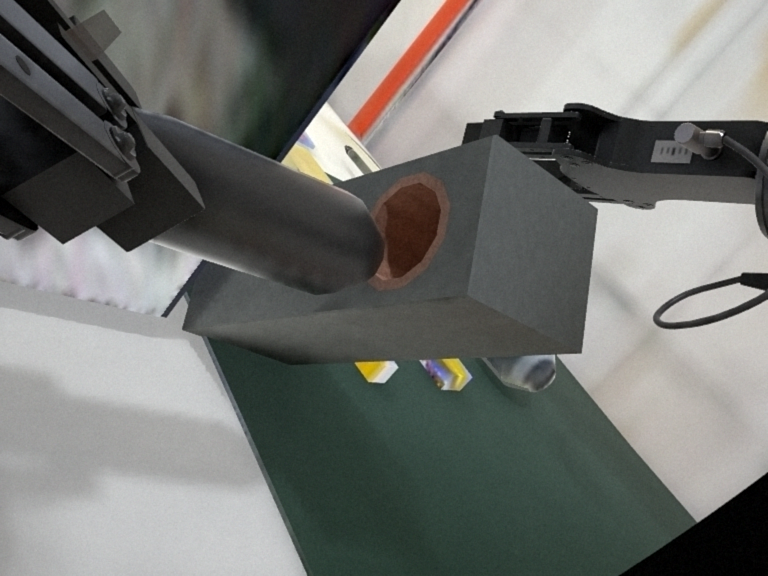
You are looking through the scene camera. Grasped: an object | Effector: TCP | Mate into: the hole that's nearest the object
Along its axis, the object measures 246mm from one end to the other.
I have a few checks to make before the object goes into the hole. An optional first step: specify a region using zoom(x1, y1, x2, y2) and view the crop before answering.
zoom(230, 110, 590, 470)
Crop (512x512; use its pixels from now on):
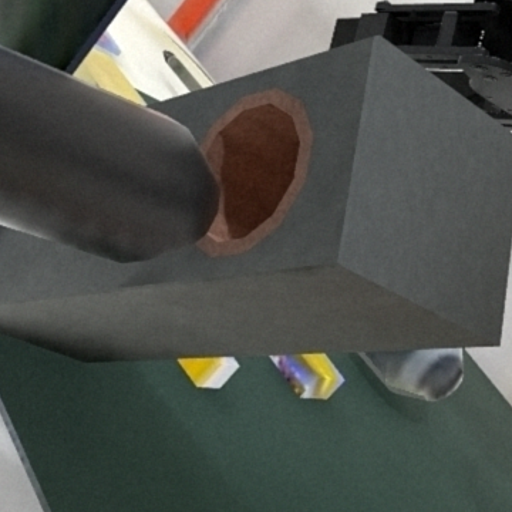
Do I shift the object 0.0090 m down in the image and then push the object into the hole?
Not yet. That move goes the wrong way. Tilt the object's rear end 5° up in the image and 5° away from the camera, pivoting on its leading end. Shift the object 0.0090 m up in the image. Then guide it straight in.
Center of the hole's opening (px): (243, 171)
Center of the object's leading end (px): (189, 206)
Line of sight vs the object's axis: 50°
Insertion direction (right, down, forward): [0.71, 0.33, 0.62]
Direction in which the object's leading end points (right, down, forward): [0.70, 0.24, 0.67]
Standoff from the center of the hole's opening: 0.0069 m
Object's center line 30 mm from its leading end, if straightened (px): (38, 131)
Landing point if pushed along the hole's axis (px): (220, 221)
